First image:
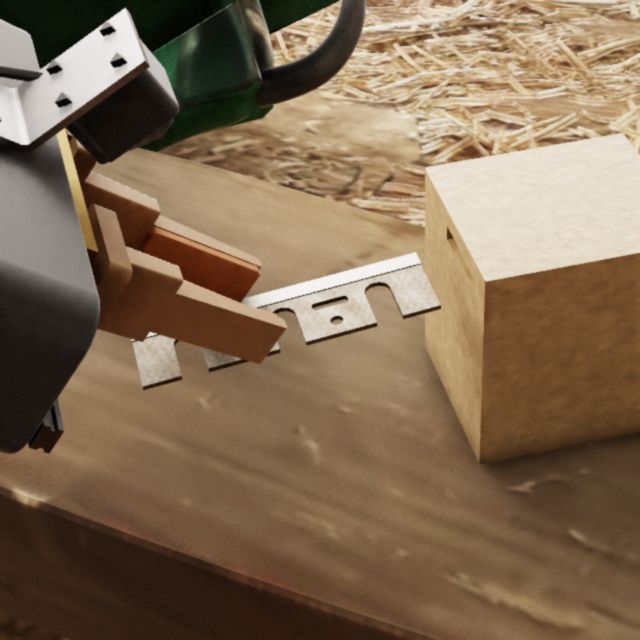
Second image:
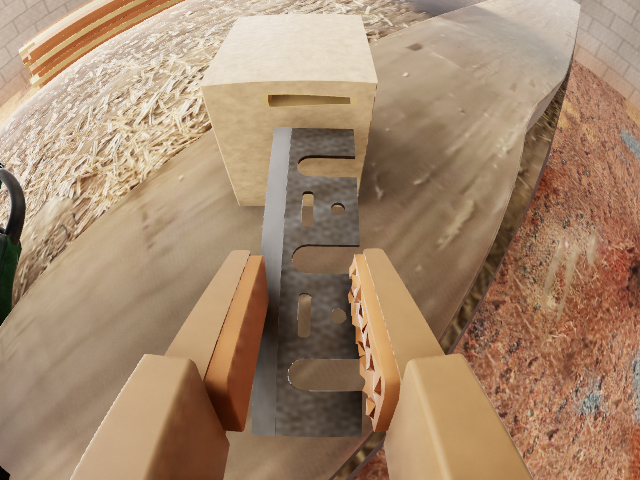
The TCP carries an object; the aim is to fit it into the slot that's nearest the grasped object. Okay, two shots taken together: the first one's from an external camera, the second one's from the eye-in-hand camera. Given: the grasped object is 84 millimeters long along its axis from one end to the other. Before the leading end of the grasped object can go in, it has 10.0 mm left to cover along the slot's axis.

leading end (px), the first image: (428, 280)
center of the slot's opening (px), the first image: (460, 259)
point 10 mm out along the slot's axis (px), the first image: (426, 265)
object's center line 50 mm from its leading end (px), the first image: (256, 327)
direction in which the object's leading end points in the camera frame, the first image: [0.96, -0.26, 0.09]
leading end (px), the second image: (313, 129)
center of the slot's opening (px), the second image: (309, 100)
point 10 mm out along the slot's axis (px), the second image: (307, 119)
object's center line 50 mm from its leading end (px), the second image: (308, 291)
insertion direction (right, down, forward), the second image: [0.01, -0.88, 0.48]
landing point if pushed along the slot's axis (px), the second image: (314, 110)
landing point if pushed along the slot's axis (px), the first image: (462, 274)
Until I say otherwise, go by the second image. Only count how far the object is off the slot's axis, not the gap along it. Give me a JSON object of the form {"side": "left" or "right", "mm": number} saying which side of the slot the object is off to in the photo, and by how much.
{"side": "right", "mm": 1.9}
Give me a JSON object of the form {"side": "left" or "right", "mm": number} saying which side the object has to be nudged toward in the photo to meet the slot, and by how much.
{"side": "left", "mm": 1.9}
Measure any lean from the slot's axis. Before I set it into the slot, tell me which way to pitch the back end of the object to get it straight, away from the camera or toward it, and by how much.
Toward the camera by 6°
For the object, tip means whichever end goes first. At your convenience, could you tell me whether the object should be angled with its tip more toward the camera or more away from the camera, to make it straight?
Away
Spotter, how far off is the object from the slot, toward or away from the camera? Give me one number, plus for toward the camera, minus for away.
-4.1 mm
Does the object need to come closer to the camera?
Yes.
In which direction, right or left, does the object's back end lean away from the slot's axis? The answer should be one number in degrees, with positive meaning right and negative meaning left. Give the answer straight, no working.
0
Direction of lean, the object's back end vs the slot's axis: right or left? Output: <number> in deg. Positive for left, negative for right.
0
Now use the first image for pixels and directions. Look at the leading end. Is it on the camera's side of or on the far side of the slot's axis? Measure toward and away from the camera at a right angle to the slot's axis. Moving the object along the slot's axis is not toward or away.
far side
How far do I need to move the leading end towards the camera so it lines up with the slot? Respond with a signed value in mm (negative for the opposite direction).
1.3
